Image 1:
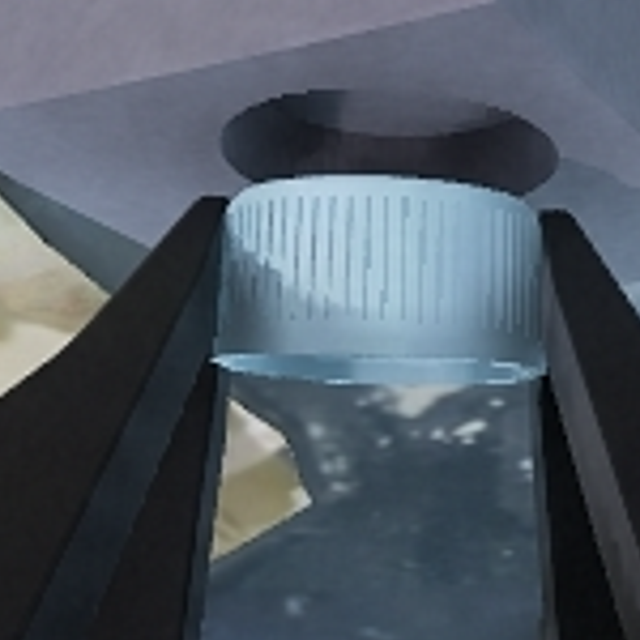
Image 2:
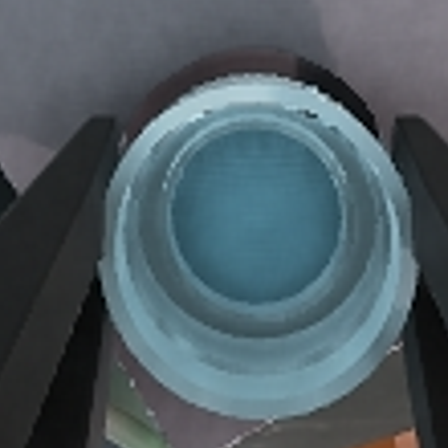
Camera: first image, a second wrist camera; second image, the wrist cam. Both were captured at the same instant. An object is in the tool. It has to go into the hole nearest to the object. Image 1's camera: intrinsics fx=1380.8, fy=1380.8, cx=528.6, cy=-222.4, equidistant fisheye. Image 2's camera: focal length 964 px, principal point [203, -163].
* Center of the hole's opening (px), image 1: [388, 158]
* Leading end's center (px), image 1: [383, 209]
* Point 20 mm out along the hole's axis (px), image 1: [380, 353]
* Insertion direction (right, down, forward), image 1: [-0.01, -0.79, 0.61]
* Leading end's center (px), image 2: [256, 207]
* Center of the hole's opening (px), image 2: [253, 188]
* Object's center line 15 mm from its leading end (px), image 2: [256, 244]
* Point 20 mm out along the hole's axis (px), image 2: [255, 262]
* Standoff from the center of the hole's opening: 5 mm
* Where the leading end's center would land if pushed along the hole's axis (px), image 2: [255, 190]
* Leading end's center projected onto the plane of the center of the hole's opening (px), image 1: [385, 158]
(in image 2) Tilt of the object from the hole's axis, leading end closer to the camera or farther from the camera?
Farther
